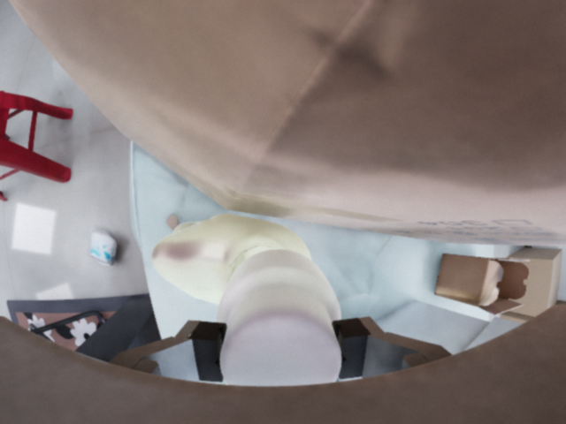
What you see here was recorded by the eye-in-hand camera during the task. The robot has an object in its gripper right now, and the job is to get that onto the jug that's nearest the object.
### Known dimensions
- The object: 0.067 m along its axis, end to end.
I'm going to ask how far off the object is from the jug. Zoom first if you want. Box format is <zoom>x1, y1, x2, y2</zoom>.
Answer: <zoom>140, 170, 380, 410</zoom>
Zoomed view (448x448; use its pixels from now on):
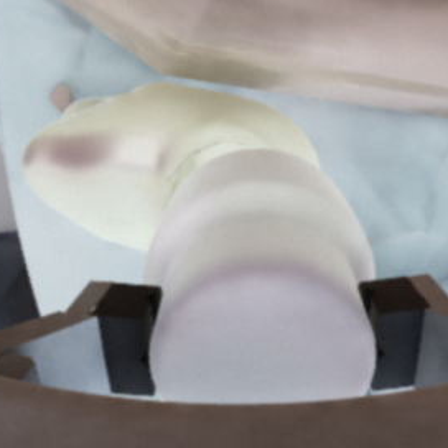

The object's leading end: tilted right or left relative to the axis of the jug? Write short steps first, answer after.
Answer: Leading end at (257, 240)
50 mm back along its center line: (261, 324)
If it were straight, that would be at (318, 309)
The difference has a component of 55.3 px left
At about 4.8 px/mm, that's 55.3 / 4.8 = 11.5 mm
Its back end leans asin(11.5 / 50) = 13° that way, so its leading end points right
Answer: Right

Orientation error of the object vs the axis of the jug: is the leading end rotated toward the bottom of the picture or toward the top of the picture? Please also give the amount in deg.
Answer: Up, 3°

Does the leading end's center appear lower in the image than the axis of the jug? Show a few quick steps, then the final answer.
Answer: Leading end at (257, 240), jug at (230, 208)
Gap along the axis ≈ 39.8 mm
Pushed straight on, it lands at (232, 210)
Its miss has a component of 2.5 px toward the bottom of the picture
Scale that way ≈ 2.49 px/mm
Offset = 2.5 / 2.49 = 1.0 mm
Answer: Yes
